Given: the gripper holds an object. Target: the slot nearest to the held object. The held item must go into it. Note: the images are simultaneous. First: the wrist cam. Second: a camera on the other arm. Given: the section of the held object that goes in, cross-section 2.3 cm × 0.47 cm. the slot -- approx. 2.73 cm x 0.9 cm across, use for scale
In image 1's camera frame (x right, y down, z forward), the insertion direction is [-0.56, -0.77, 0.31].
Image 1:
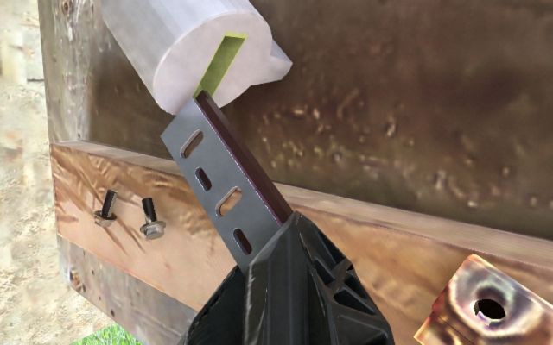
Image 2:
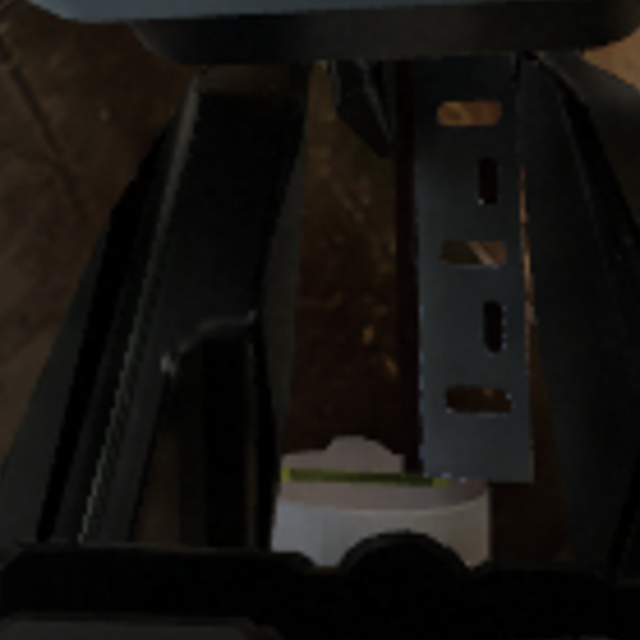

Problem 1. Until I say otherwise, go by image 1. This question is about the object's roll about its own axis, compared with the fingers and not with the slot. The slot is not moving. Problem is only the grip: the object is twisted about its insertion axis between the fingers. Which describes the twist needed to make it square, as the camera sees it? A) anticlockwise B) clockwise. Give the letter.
A

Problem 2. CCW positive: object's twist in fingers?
-5°

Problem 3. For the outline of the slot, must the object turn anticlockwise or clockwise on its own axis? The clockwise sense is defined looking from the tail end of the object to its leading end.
anticlockwise

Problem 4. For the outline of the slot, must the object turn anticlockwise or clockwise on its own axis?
anticlockwise

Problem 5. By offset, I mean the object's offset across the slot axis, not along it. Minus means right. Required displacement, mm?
-18 mm

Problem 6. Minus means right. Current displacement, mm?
18 mm

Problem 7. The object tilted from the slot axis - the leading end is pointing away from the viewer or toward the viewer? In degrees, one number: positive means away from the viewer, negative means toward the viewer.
6

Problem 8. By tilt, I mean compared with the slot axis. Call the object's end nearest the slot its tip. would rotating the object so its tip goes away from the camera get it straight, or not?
no

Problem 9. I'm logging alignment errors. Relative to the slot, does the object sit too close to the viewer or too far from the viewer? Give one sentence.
It sits too far from the viewer.

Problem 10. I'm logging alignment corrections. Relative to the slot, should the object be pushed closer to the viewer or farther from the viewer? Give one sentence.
It should be pushed closer to the viewer.
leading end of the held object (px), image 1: (183, 114)
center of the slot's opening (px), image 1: (216, 70)
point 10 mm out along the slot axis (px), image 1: (232, 91)
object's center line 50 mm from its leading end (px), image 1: (257, 227)
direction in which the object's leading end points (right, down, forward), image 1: [-0.54, -0.74, 0.40]
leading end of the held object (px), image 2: (467, 475)
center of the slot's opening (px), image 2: (363, 477)
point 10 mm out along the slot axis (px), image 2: (366, 418)
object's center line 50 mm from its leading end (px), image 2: (458, 185)
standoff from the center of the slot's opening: 3 mm
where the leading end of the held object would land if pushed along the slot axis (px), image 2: (466, 491)
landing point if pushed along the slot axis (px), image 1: (179, 108)
